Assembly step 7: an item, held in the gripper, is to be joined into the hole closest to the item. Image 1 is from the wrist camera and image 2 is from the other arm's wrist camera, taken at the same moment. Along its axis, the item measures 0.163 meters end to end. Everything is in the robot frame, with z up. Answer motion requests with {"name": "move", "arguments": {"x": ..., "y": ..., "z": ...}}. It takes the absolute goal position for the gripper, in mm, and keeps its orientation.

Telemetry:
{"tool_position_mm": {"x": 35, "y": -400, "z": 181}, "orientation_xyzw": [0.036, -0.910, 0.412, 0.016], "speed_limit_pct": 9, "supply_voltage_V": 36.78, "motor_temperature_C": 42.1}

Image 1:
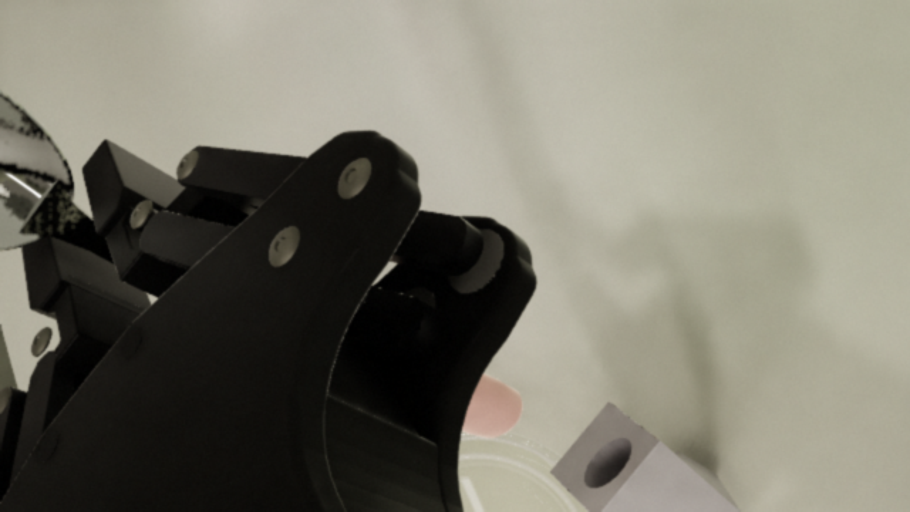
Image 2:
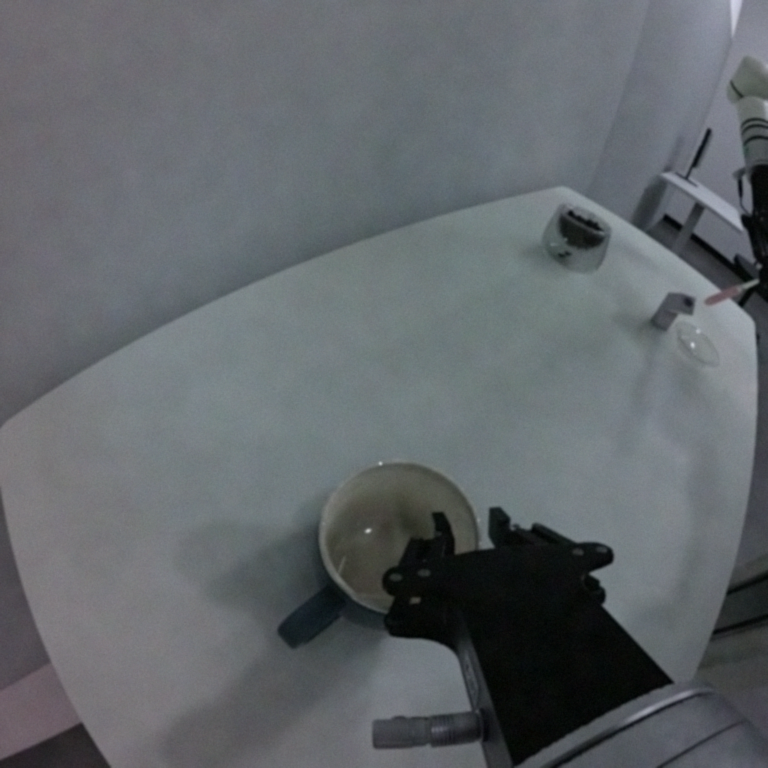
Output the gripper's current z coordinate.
181 mm
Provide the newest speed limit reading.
9%
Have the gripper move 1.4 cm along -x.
{"name": "move", "arguments": {"x": 21, "y": -400, "z": 181}}
